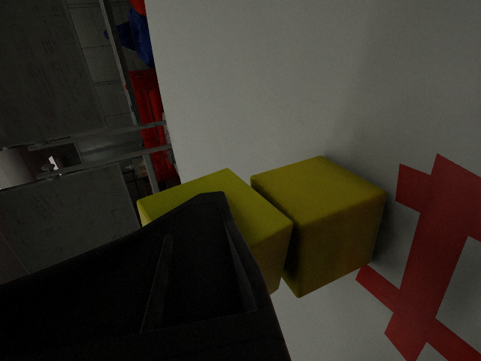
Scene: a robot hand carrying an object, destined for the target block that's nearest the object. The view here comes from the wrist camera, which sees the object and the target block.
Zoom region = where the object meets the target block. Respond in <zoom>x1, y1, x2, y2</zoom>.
<zoom>170, 110, 390, 330</zoom>
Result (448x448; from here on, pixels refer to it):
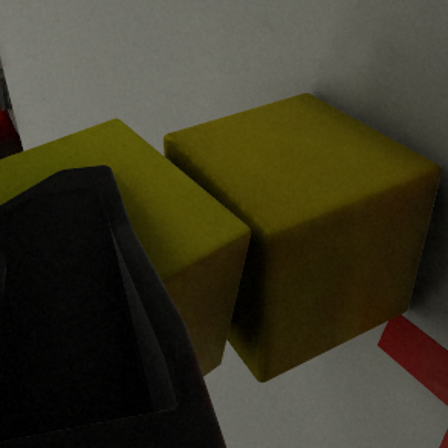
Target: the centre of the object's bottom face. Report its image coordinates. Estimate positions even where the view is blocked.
(170, 238)
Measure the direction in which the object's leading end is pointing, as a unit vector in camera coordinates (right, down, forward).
[0.80, -0.32, 0.50]
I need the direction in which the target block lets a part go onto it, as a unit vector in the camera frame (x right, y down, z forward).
[0.91, -0.27, 0.33]
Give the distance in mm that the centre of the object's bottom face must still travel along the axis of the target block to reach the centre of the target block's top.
8.3 mm
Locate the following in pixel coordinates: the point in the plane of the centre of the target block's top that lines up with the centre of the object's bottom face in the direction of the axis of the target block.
(198, 228)
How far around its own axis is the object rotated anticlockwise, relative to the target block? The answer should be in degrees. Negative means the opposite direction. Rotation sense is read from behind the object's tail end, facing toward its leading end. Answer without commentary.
-8
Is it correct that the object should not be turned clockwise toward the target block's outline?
Yes
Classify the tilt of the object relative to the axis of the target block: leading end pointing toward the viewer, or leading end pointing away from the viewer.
away
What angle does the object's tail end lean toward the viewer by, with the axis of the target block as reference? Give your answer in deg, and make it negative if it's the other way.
10
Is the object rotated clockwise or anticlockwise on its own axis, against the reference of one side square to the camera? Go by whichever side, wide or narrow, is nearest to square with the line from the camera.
anticlockwise
